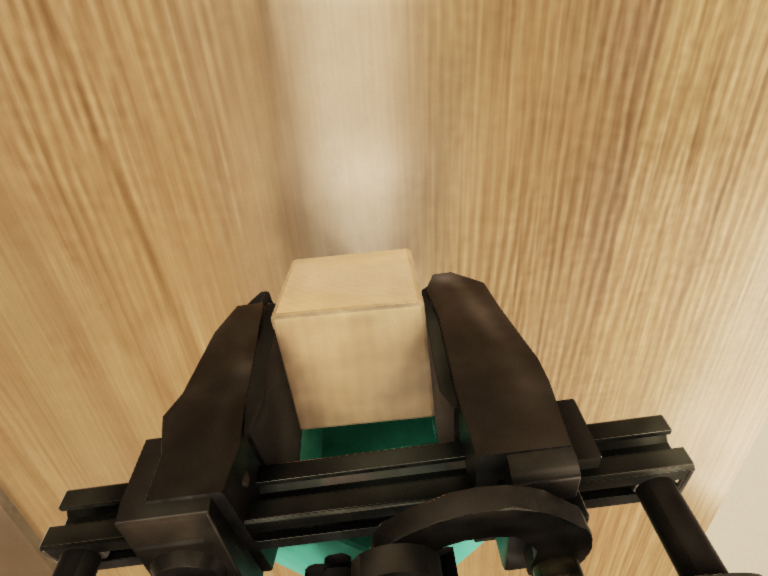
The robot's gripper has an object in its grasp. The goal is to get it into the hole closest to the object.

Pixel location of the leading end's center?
(367, 384)

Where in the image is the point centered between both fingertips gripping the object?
(356, 320)

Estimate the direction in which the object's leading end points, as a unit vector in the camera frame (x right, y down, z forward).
[0.11, 0.91, 0.41]

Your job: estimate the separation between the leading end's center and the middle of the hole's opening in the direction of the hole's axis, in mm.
4.3

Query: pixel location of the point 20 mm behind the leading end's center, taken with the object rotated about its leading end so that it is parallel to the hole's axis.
(350, 321)

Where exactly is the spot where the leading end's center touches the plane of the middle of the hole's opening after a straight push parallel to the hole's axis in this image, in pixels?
(371, 397)

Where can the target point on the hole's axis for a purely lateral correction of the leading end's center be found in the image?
(360, 390)

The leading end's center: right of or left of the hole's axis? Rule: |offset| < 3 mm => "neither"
neither

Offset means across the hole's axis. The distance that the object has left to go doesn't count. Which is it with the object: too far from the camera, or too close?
Too far from the camera, 1.3 mm.

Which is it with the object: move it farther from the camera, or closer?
Move it closer to the camera, 1.3 mm.

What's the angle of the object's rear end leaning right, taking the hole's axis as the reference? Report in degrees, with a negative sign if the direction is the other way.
6

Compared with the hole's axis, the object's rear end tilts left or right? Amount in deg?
6° right

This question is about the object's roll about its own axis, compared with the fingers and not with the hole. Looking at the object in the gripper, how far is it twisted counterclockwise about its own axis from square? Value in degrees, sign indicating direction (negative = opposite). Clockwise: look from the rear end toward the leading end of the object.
-1

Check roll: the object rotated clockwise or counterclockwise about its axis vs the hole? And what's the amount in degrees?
1° clockwise

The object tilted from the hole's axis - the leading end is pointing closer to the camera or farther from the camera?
Closer
